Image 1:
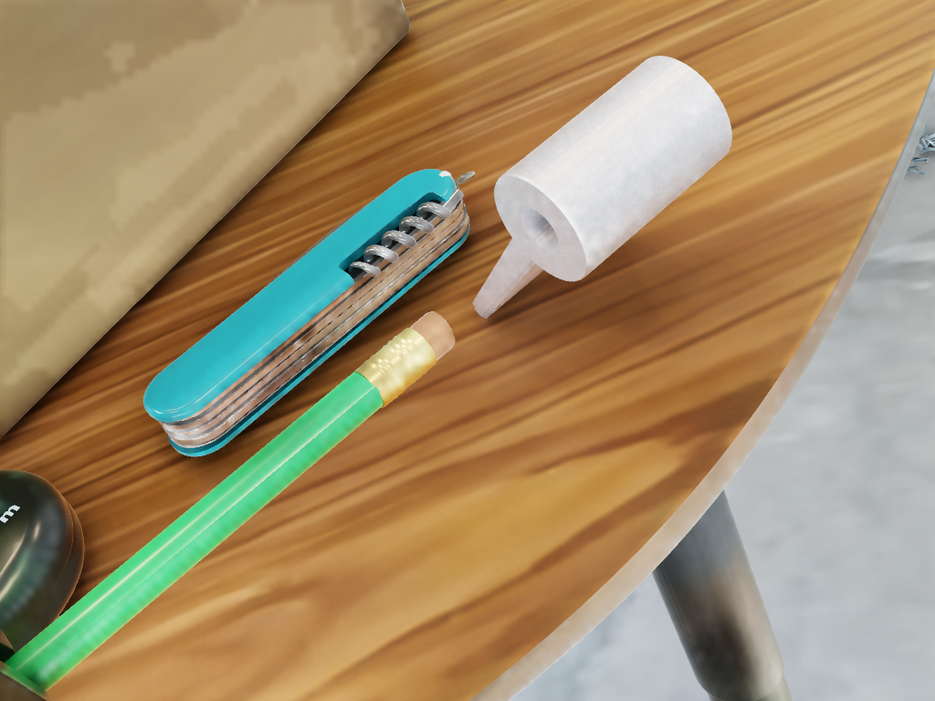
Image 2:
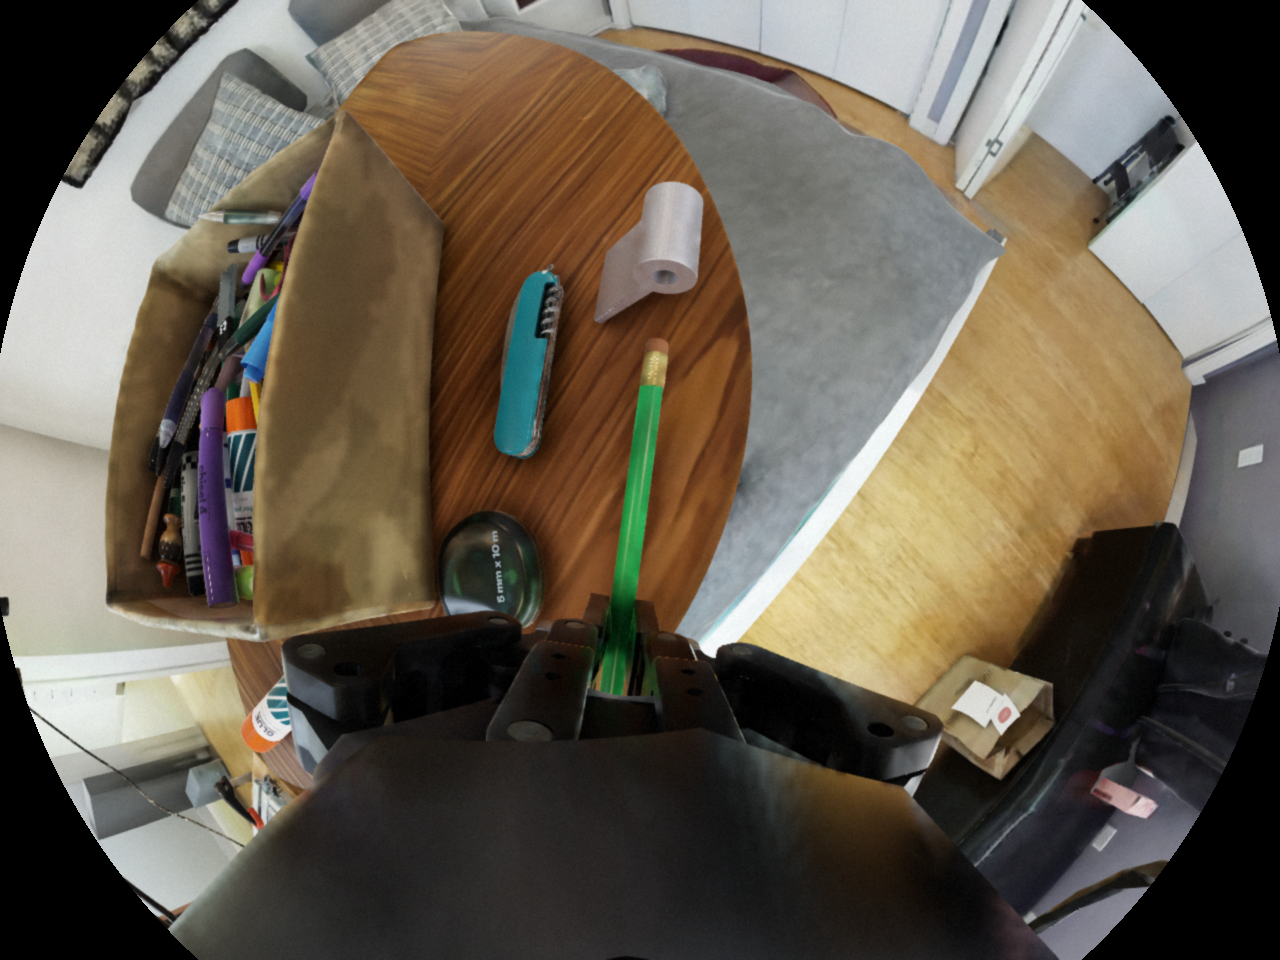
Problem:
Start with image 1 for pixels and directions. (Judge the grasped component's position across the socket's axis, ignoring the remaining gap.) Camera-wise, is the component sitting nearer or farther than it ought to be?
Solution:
farther

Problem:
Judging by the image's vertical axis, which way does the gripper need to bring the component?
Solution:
Up

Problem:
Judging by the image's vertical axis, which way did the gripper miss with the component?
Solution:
Down

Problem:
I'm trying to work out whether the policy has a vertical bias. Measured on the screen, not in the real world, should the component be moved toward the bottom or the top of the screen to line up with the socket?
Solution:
Top
